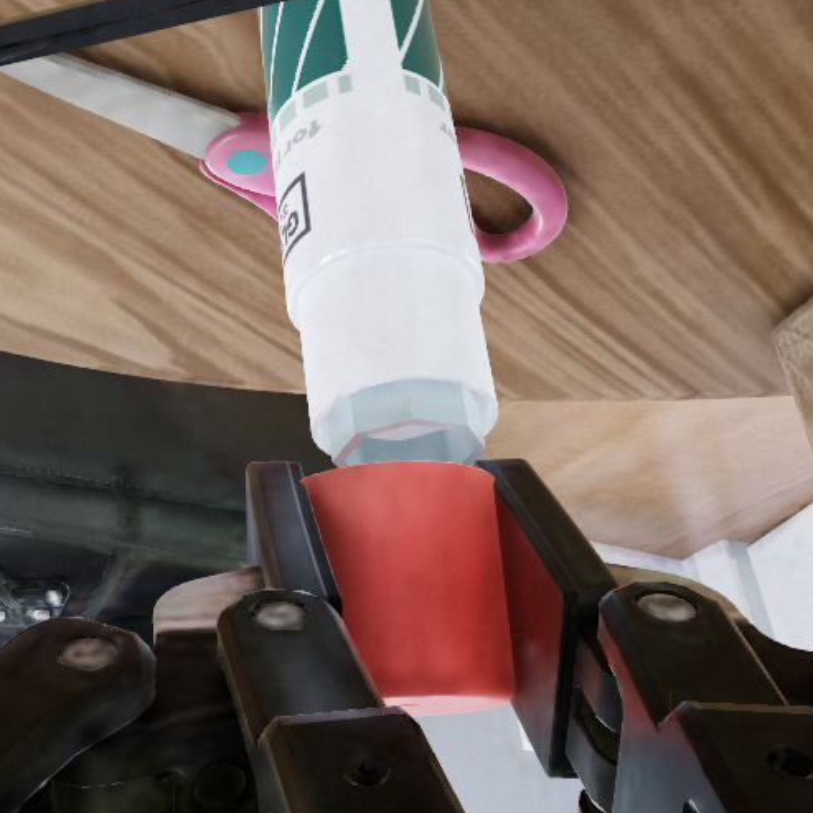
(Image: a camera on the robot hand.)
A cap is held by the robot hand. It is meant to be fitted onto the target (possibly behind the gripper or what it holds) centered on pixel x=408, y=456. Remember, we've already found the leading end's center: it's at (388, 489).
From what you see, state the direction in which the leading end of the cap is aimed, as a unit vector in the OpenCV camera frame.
[-0.02, -0.93, 0.36]
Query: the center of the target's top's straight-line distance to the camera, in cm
16.8 cm
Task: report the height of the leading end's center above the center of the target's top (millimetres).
3.0
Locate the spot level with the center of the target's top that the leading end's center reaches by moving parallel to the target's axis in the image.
(385, 468)
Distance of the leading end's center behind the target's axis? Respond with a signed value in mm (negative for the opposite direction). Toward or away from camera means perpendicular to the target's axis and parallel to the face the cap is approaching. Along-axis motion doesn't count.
+2.7
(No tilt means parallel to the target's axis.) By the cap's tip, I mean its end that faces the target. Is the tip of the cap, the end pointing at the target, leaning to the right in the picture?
Yes
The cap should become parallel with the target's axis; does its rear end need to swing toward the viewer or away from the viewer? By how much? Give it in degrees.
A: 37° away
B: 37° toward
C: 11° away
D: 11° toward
D
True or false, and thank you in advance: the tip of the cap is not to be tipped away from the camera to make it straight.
False
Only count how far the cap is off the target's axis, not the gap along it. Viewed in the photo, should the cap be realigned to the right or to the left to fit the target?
Right
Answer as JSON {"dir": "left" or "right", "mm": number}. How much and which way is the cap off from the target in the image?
{"dir": "left", "mm": 3.0}
